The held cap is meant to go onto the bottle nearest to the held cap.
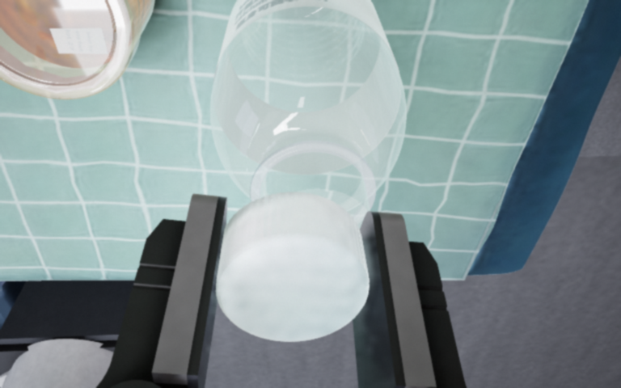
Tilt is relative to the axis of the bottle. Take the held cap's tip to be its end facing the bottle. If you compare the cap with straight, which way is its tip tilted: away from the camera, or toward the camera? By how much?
Away from the camera, 4 degrees
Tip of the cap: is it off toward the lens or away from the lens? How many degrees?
Away from the lens, 4°
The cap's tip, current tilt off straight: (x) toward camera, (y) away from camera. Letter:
y
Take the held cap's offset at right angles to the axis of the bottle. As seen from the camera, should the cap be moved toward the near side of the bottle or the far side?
far
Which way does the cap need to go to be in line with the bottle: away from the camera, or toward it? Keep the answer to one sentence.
It needs to go away from the camera.
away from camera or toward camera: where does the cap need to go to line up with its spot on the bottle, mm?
away from camera, 0.9 mm
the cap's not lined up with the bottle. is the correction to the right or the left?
to the right
